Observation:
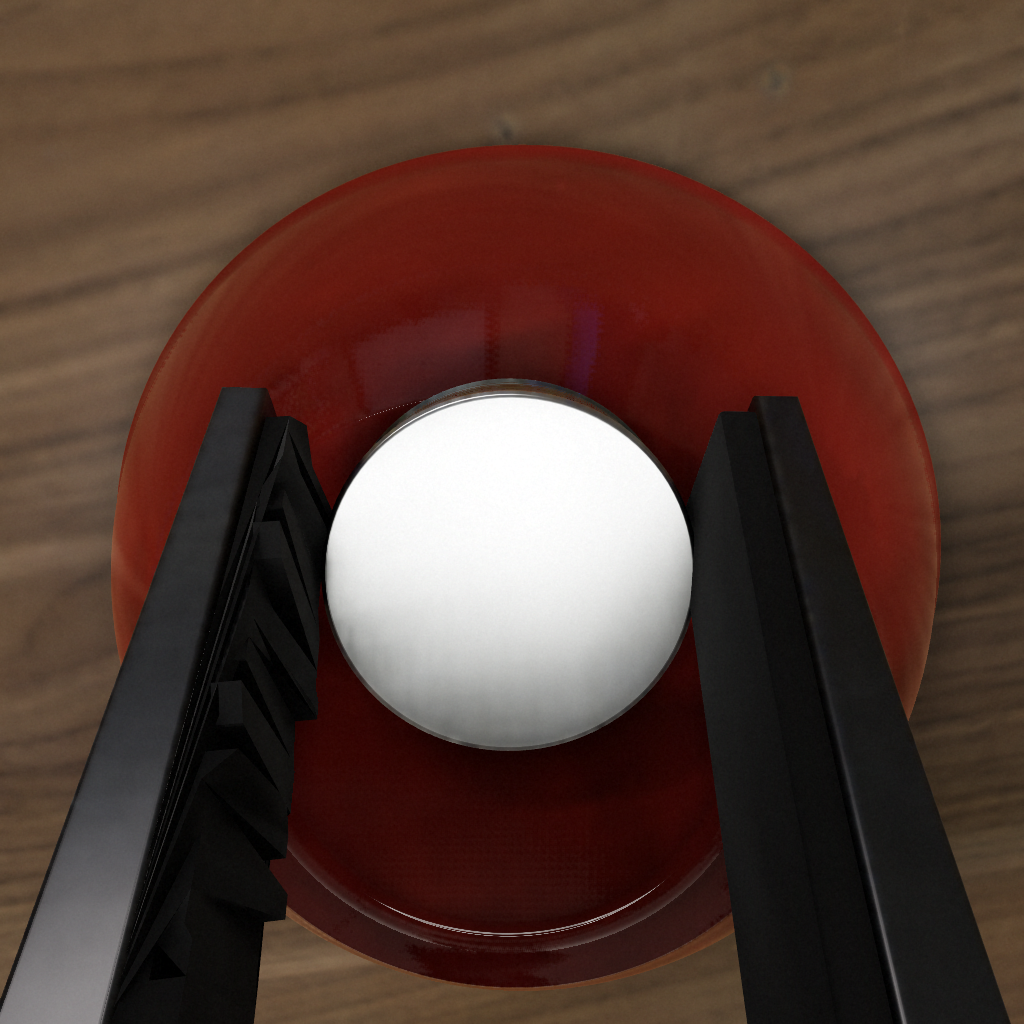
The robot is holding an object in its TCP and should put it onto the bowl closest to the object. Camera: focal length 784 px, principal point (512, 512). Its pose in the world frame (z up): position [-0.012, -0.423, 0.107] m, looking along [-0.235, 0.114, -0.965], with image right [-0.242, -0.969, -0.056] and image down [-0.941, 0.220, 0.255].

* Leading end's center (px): (509, 547)
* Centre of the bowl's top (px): (496, 733)
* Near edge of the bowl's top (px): (532, 510)
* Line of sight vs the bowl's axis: 31°
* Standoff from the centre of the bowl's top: 4.3 mm
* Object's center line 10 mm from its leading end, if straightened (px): (503, 576)
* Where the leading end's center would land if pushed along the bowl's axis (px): (511, 536)

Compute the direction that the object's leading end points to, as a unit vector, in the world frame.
[-0.01, 0.07, -1.00]

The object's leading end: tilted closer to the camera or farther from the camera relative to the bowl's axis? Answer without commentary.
Farther

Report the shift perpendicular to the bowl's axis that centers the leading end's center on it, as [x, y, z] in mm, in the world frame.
[-25.2, 8.3, 0.0]

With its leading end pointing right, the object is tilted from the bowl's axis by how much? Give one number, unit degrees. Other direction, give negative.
-3

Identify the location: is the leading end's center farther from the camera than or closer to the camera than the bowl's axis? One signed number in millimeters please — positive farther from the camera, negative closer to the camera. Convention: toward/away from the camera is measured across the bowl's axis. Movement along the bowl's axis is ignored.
-26.4

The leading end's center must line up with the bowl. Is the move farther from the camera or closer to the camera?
Farther

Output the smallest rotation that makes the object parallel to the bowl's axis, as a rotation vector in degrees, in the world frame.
[-4, -1, 0]

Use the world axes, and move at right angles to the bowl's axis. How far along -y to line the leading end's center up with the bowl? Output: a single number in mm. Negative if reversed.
-8.3
